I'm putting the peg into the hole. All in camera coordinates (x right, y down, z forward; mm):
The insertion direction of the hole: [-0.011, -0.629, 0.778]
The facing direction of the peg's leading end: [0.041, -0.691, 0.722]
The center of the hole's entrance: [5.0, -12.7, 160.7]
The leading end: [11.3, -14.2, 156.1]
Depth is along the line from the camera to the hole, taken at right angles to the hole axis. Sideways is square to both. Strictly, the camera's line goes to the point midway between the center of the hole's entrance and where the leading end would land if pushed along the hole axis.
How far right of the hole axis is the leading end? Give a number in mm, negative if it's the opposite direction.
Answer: 6.6
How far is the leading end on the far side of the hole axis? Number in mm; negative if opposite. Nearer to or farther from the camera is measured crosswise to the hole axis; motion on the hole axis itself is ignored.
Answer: -3.3
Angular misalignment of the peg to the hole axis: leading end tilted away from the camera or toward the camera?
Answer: toward
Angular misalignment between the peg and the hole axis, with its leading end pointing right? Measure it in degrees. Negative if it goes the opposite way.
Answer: 3
